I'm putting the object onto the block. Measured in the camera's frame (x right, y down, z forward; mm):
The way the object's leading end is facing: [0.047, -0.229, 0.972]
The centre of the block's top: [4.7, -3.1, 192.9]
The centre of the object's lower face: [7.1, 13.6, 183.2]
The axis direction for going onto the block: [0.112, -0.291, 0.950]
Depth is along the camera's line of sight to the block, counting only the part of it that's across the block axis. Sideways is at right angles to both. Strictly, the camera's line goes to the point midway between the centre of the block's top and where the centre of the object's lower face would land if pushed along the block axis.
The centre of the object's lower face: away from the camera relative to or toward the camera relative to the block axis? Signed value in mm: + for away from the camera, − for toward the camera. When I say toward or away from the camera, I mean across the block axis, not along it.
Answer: 11.9

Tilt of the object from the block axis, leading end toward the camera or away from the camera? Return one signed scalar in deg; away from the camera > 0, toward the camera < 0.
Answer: 5

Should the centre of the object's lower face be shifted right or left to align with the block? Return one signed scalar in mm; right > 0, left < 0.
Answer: -6.8

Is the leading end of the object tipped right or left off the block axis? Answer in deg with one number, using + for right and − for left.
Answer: -3
